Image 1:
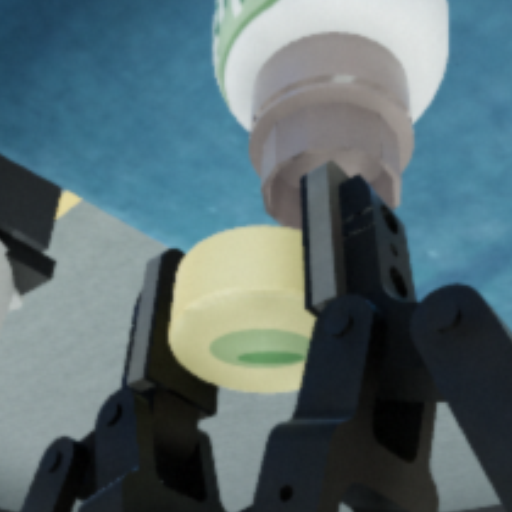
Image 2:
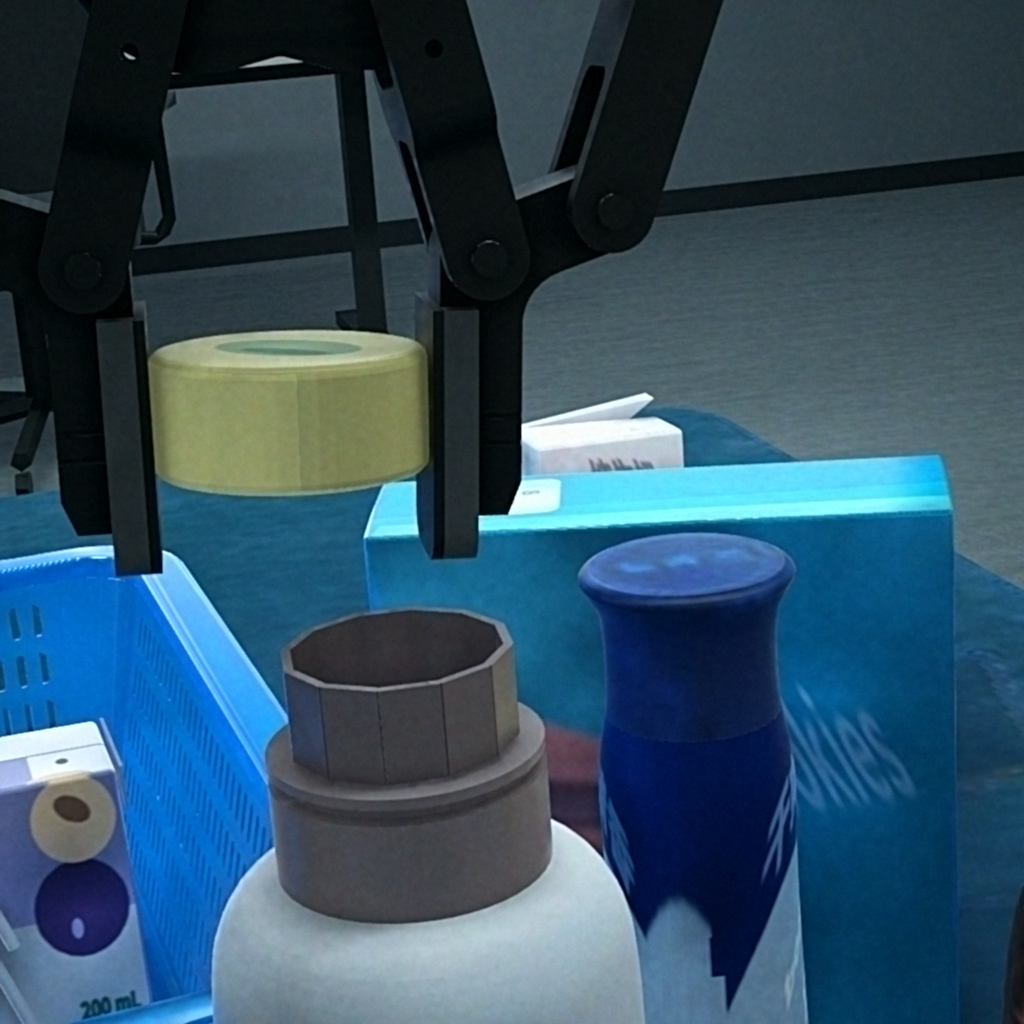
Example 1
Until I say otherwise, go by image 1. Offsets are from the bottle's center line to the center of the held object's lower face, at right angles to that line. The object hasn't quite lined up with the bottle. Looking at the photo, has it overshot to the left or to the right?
It has overshot to the left.
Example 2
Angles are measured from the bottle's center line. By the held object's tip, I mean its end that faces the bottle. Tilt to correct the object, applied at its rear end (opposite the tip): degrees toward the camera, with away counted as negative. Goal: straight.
-5°
